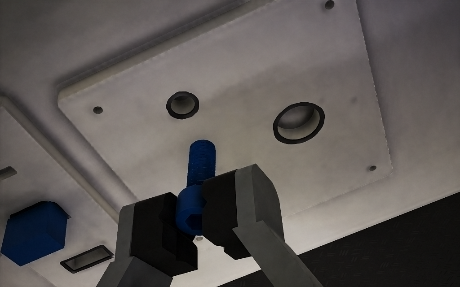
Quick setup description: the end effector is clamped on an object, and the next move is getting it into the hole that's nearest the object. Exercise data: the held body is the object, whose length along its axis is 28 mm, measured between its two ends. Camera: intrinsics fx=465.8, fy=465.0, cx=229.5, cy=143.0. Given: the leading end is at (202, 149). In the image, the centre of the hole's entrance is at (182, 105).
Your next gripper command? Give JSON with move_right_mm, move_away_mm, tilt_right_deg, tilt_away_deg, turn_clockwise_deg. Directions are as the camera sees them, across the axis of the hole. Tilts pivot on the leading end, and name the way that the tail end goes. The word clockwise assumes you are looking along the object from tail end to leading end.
{"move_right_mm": -3.8, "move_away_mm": 8.0, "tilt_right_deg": 10, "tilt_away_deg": -1, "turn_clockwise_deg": 0}
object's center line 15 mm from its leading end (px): (200, 185)
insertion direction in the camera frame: [-0.18, -0.65, 0.74]
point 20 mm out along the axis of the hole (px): (189, 139)
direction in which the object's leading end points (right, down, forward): [-0.01, -0.69, 0.73]
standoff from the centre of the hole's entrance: 3.50 cm
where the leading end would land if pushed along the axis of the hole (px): (189, 86)
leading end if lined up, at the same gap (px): (194, 169)
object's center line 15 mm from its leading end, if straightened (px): (210, 183)
